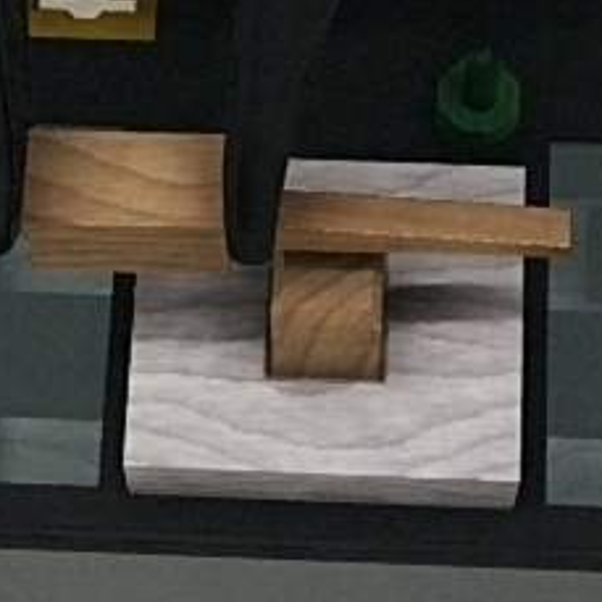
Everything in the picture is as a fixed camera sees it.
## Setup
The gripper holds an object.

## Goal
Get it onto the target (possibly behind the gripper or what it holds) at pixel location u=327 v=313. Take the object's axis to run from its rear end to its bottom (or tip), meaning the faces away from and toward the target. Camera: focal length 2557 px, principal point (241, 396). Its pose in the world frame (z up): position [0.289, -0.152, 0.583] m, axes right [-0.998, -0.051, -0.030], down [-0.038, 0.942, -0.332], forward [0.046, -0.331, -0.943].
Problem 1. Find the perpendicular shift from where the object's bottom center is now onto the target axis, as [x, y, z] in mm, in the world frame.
[-3.8, 0.0, 0.0]
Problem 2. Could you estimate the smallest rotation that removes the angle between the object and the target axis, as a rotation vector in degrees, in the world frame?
[2, 1, 0]
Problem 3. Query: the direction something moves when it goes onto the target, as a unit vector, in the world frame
[0.00, 0.00, -1.00]
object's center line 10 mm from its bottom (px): (301, 205)
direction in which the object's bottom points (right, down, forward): [0.02, 0.31, 0.95]
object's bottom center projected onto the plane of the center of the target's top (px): (303, 311)
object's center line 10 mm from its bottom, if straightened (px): (301, 203)
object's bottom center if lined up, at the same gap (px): (328, 232)
